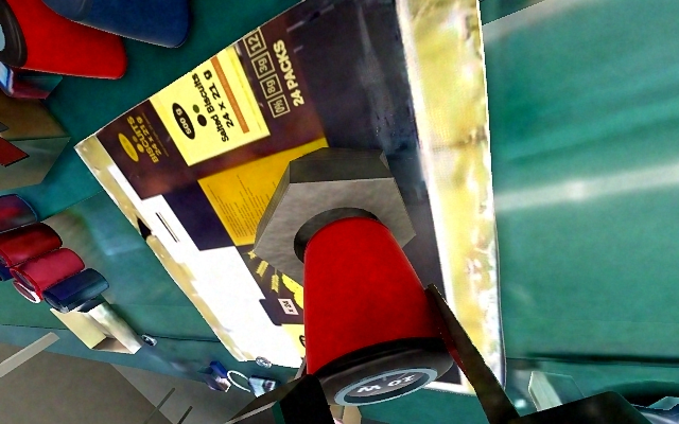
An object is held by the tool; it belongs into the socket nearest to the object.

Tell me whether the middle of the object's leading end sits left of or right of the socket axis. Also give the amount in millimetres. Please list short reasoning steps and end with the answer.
Leading end at x=349, y=251, socket at x=340, y=243
Gap along the axis ≈ 10.0 mm
Pushed straight in, it lands at x=347, y=242
Its miss has a component of 7.1 px right
Scale that way ≈ 1.16 px/mm
Offset = 7.1 / 1.16 = 6.1 mm
=> right, 6.1 mm
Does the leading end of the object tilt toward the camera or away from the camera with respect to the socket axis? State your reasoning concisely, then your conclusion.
If it were straight, the object would be seen about 52° from end-on
It's seen about 49° from end-on
Its back end leans 52 - 49 = 3° toward the camera, so its leading end points away from the camera
=> away
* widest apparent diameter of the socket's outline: 92 px
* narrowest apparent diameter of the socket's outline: 61 px
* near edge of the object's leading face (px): x=341, y=217
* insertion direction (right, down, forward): [-0.18, -0.63, 0.75]
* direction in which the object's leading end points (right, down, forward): [-0.16, -0.59, 0.79]
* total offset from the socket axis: 6.3 mm
